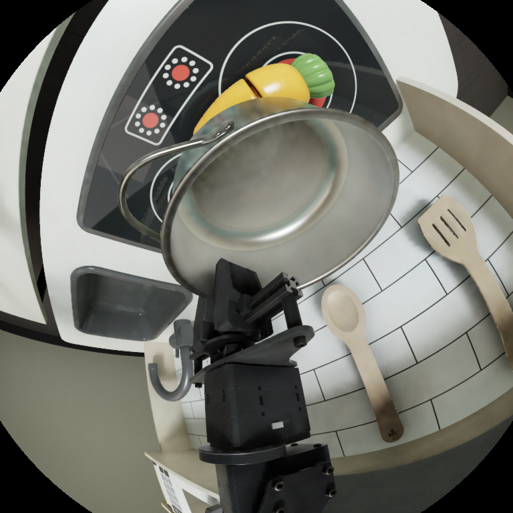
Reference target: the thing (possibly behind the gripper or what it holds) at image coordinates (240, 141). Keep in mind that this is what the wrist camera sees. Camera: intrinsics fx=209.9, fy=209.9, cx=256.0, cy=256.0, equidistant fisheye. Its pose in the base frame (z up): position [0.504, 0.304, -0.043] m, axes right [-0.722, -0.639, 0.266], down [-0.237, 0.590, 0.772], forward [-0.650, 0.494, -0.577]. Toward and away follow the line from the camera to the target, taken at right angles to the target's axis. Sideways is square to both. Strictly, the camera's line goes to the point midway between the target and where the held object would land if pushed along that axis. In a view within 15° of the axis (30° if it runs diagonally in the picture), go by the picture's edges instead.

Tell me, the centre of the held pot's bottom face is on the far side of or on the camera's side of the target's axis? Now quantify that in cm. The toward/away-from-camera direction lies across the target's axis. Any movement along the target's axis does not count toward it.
far side, 1.40 cm
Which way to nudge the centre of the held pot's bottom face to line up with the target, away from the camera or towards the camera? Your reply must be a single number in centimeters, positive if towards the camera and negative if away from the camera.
1.40
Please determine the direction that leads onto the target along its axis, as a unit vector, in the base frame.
[0.00, 0.00, -1.00]
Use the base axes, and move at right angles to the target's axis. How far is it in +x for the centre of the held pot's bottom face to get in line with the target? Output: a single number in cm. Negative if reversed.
1.30
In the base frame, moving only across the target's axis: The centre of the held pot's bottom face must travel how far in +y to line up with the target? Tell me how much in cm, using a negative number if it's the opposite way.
-0.53
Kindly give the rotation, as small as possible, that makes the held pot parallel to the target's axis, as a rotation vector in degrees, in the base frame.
[0, 2, 0]
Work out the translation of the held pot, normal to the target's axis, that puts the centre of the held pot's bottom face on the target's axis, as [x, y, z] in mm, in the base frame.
[13.0, -5.3, 0.0]
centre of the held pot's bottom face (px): (263, 180)
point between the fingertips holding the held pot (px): (227, 272)
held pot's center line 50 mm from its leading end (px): (296, 237)
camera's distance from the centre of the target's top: 16.1 cm
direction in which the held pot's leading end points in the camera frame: [-0.29, -0.78, 0.56]
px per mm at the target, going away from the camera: 1.2
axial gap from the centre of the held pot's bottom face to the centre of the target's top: 3.90 cm
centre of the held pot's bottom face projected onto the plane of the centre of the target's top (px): (248, 154)
